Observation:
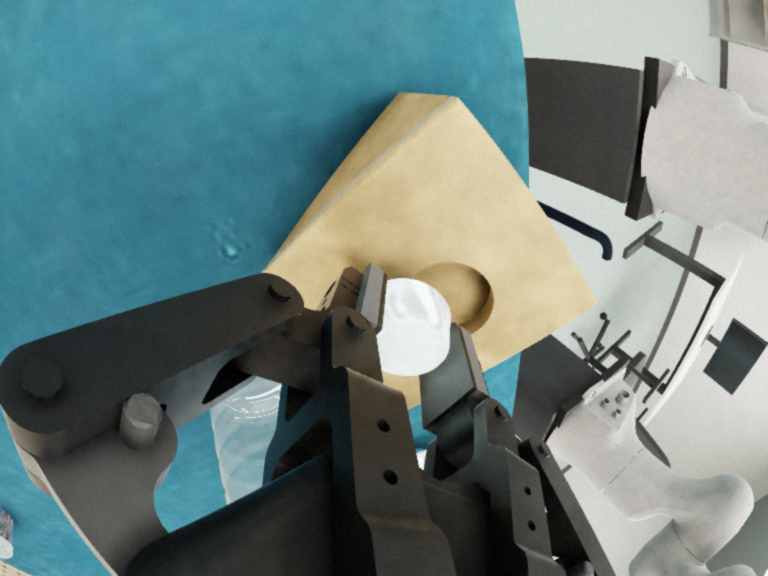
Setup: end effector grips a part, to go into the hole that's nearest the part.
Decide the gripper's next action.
Swing the part's rear end 4° right and 3° closer to the camera, pivoting on its leading end. Move the part 15.4 mm right and 3.8 mm farther from the camera. Then push it straight in.
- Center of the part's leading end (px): [406, 314]
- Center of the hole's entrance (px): [447, 304]
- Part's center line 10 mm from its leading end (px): [402, 333]
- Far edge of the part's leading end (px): [407, 346]
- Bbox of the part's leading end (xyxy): [362, 277, 450, 346]
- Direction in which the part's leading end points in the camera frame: [0.18, -0.57, 0.80]
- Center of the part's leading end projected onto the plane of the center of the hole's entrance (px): [408, 295]
